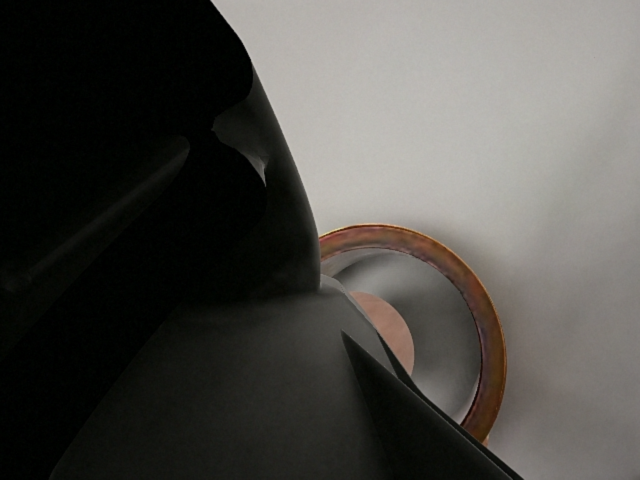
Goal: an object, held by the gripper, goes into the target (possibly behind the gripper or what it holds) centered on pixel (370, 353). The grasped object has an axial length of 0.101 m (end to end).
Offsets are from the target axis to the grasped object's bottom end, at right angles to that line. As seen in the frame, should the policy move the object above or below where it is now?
Below
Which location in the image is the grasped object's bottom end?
(354, 351)
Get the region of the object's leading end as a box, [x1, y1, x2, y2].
[298, 291, 414, 412]
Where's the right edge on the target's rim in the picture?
(483, 357)
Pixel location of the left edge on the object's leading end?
(298, 349)
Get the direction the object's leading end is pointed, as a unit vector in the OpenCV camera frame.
[0.29, 0.09, 0.95]
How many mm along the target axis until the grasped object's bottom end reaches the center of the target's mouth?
Hard to tell from nearly end-on: probably 0 to 17 mm. A look from the side would help.
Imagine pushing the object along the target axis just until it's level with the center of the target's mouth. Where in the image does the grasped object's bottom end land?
(356, 350)
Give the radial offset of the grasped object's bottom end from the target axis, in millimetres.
5.6 mm
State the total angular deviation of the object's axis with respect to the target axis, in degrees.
1°
